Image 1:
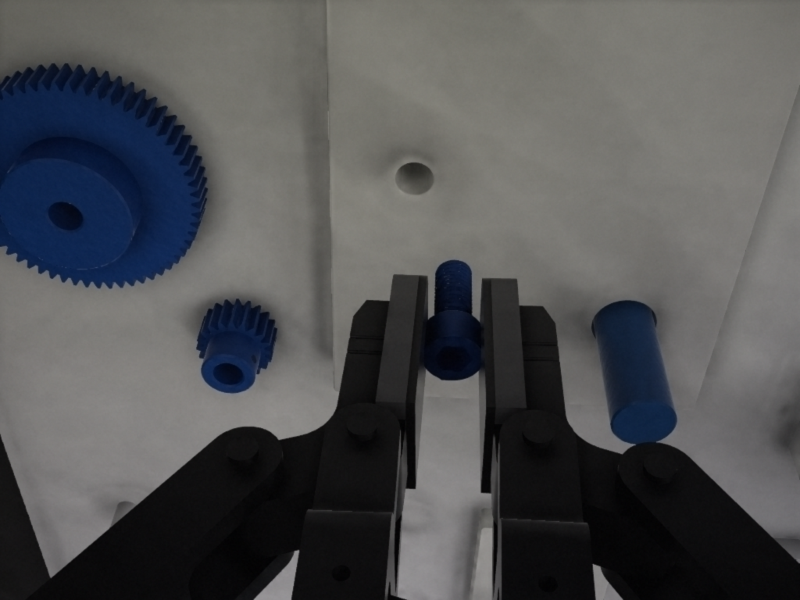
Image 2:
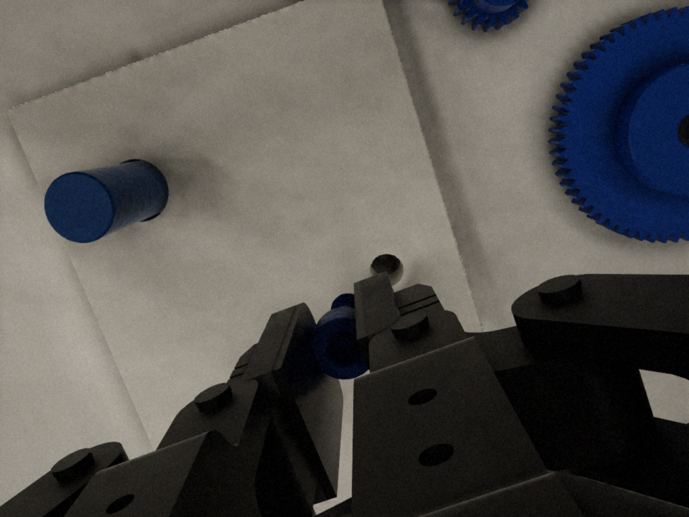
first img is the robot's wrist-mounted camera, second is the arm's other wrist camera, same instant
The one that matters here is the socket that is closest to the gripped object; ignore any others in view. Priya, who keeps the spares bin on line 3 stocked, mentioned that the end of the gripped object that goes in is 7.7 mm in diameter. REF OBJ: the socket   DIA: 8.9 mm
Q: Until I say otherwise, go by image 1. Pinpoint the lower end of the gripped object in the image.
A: [453, 273]
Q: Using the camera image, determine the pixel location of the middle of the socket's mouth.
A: [414, 179]
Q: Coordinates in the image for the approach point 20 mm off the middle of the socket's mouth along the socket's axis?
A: [411, 228]
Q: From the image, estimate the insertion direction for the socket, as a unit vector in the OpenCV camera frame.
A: [0.05, -0.64, 0.77]
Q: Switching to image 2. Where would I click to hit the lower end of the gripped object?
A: [348, 308]
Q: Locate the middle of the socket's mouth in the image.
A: [386, 270]
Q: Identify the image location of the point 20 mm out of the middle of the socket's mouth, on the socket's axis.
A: [389, 289]
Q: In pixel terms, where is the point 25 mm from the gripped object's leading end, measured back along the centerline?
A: [344, 346]
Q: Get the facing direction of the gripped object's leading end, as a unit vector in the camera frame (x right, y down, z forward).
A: [0.04, -0.20, 0.98]
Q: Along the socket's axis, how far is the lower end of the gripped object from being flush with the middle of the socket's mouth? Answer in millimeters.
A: 33.0 mm
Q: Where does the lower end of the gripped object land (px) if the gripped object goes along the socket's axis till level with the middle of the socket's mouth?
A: [351, 274]
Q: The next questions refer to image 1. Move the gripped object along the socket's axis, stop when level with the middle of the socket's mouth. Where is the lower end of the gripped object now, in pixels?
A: [453, 188]
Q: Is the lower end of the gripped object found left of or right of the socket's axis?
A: Right
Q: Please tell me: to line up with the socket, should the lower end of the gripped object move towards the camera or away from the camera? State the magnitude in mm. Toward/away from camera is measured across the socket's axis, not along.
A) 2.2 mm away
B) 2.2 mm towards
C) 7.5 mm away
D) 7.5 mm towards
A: B
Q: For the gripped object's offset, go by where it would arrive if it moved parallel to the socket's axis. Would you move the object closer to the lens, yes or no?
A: Yes
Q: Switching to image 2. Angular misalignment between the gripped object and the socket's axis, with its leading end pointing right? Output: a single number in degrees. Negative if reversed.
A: 0
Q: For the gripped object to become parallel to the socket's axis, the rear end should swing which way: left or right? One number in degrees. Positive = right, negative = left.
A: 0
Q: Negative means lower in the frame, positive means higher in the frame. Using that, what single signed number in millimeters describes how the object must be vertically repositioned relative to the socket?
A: +1.2 mm
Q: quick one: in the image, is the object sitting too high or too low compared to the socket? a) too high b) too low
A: b
